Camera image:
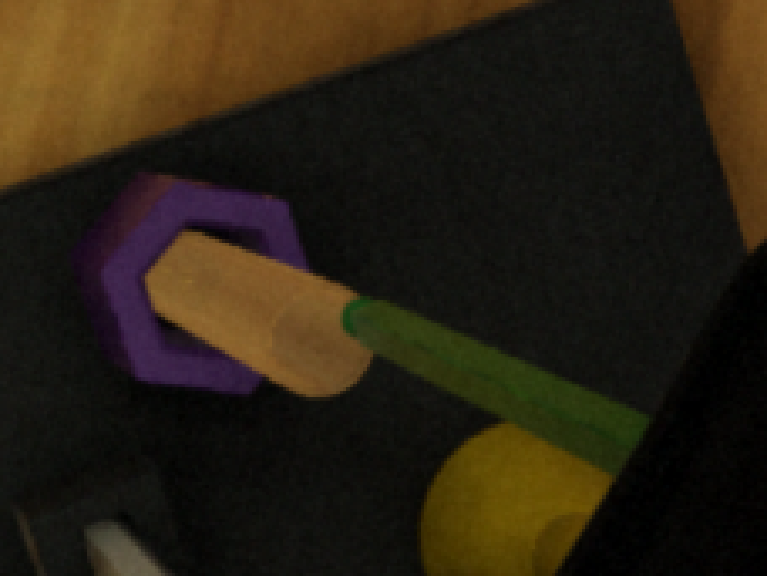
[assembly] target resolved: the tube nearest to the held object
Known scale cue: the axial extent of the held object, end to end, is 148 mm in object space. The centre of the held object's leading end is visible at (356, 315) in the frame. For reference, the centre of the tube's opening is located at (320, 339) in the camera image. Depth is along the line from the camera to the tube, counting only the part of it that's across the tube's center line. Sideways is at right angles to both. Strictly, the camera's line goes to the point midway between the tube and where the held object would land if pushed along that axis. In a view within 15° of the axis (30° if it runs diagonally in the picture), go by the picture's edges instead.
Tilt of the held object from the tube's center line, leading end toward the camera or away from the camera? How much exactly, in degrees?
Away, 0.3°
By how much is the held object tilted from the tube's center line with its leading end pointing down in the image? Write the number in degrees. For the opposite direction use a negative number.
-1.1
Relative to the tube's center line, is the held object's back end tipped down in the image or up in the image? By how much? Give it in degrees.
Down, 1.1°
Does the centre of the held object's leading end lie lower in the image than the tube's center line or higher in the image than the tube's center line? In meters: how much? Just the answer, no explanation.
Higher, 0.0039 m
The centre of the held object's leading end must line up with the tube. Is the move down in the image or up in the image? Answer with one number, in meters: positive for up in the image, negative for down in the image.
-0.0039
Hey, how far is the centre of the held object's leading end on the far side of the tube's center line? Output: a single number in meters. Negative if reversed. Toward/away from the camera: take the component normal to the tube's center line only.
0.0016
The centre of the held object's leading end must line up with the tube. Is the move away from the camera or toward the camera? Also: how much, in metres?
Toward, 0.0016 m
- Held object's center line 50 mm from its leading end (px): (507, 387)
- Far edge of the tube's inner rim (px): (363, 357)
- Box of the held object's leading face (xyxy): [337, 295, 376, 335]
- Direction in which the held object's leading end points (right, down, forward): [-0.37, -0.04, 0.93]
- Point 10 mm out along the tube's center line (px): (345, 350)
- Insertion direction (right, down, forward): [-0.38, -0.02, 0.92]
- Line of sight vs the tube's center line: 16.7°
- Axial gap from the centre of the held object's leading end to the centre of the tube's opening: 0.0036 m
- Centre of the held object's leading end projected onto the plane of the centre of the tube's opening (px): (347, 312)
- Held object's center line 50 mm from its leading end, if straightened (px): (514, 378)
